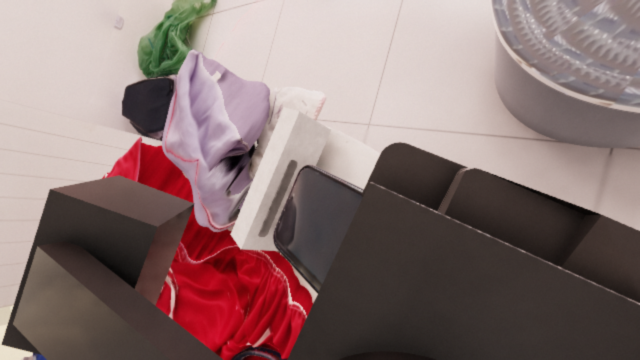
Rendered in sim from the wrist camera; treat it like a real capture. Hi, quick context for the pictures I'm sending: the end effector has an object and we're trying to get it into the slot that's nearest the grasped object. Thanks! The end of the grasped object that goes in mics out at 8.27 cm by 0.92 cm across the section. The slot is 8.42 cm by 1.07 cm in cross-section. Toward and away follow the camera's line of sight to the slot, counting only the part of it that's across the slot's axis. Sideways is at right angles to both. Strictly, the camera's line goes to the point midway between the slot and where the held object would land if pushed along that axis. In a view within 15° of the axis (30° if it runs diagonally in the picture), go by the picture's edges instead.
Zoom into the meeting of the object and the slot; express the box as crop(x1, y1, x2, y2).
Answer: crop(220, 120, 380, 280)
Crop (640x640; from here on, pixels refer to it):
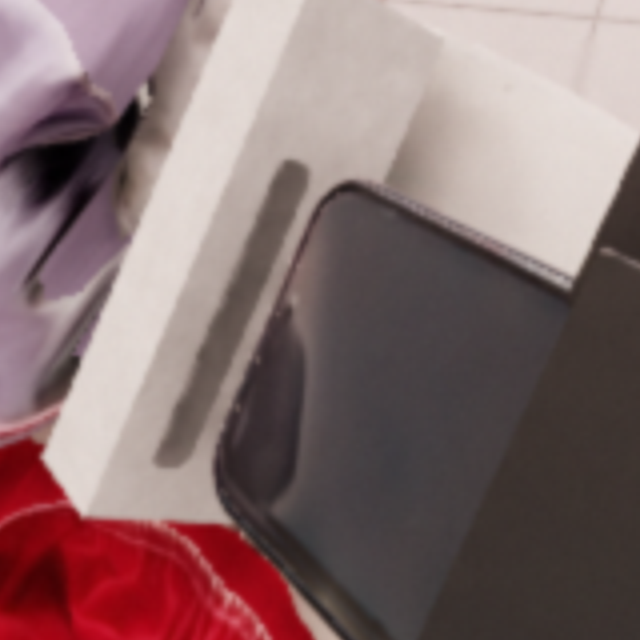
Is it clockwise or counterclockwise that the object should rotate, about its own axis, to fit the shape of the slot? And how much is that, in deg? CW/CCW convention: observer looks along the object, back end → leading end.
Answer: Clockwise, 0.8°
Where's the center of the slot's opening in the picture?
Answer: (232, 317)
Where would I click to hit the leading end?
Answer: (273, 327)
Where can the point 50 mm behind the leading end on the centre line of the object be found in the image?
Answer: (405, 427)
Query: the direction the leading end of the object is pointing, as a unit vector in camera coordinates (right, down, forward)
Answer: [-0.61, -0.33, 0.71]
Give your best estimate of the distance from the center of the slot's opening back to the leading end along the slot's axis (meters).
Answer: 0.0173 m
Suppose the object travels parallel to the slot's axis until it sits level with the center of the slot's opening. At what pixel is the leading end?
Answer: (237, 299)
